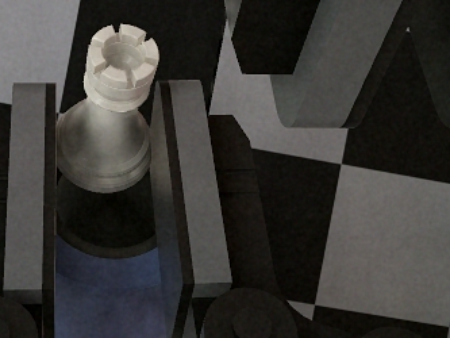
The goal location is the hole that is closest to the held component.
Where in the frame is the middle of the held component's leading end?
[101, 149]
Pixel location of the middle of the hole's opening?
[113, 197]
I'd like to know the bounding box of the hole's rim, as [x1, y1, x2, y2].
[55, 151, 170, 247]
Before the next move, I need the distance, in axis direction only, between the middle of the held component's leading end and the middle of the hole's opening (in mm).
4
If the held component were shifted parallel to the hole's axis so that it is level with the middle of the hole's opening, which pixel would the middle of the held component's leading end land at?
[100, 164]
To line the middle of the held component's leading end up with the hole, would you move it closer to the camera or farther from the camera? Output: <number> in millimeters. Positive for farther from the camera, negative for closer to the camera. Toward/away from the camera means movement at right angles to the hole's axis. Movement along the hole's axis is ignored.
-7
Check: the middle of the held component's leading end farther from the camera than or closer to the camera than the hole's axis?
Farther
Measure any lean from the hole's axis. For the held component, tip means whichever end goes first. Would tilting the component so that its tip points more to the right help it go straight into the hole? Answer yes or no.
yes
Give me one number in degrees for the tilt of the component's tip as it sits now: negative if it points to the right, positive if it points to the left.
+4.3°
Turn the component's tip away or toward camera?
toward
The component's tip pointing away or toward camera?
away
